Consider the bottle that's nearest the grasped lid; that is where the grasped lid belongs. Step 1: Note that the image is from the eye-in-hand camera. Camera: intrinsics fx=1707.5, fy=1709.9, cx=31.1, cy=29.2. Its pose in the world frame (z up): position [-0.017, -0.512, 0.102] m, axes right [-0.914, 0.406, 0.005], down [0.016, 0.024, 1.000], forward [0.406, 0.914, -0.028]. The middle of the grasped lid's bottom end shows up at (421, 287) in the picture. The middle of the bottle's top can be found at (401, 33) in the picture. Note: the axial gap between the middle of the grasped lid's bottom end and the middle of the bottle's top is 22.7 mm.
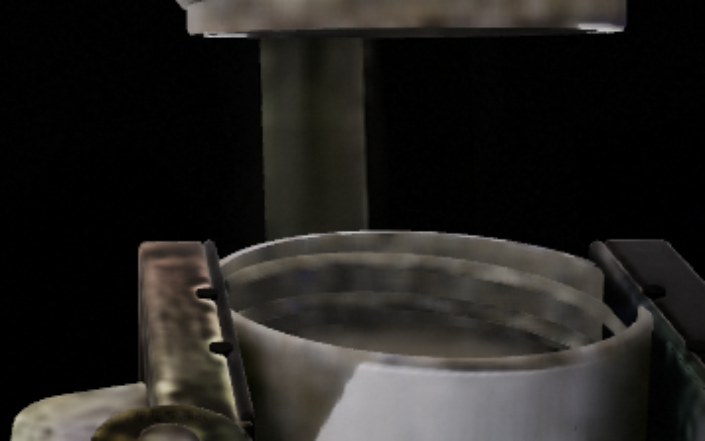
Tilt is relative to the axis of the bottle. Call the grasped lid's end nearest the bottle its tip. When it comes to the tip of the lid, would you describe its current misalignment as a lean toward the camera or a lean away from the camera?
Toward
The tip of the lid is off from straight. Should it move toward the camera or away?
away
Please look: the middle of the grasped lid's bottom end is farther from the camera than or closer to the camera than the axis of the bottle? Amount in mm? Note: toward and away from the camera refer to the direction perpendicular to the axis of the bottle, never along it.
Hard to tell from this view: somewhere between 1.0 mm farther and 28.0 mm farther. I'd look again from closer, or from another side.
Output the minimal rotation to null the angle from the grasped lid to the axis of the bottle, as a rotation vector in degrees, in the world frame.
[9, -4, 0]
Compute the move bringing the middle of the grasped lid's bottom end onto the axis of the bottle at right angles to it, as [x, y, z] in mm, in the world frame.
[-2.1, -17.4, 0.0]
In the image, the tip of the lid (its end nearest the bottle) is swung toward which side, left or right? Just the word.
right
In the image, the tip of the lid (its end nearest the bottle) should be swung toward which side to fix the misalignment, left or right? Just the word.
left
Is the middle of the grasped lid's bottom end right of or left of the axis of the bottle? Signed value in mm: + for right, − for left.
1.4
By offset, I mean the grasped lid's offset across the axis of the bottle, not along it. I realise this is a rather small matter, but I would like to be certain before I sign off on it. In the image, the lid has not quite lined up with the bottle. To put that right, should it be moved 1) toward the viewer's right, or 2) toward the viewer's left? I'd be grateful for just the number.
2
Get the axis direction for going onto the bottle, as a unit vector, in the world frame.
[0.00, 0.00, -1.00]
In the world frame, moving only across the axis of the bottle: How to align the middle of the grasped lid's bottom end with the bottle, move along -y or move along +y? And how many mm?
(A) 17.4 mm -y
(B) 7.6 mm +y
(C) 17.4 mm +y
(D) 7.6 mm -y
A
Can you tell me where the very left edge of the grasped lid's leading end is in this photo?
(202, 276)
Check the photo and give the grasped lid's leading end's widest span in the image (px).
455
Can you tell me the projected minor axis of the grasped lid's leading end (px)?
130
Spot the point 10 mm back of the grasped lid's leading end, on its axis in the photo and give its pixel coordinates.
(418, 393)
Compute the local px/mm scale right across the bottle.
12.6
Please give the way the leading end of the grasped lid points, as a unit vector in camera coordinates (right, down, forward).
[-0.01, -0.99, -0.15]
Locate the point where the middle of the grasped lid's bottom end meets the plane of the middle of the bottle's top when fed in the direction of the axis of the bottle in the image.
(418, 37)
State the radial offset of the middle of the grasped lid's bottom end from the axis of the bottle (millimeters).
17.5
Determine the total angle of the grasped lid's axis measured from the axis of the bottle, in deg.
10
